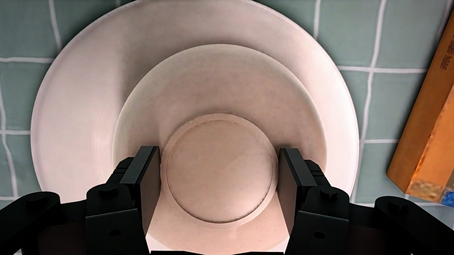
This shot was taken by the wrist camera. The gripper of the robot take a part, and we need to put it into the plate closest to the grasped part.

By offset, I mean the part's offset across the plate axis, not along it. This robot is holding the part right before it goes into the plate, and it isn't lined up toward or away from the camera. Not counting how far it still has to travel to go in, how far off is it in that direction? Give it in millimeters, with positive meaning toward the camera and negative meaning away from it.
+18 mm
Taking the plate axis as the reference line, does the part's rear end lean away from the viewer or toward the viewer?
Toward
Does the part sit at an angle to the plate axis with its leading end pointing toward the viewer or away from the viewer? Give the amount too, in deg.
Away, 11.9°
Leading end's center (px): x=220, y=149
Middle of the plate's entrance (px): x=198, y=161
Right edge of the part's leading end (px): x=322, y=155
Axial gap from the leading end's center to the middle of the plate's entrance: 21 mm
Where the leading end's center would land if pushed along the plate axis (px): x=220, y=136
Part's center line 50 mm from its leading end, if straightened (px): x=221, y=191
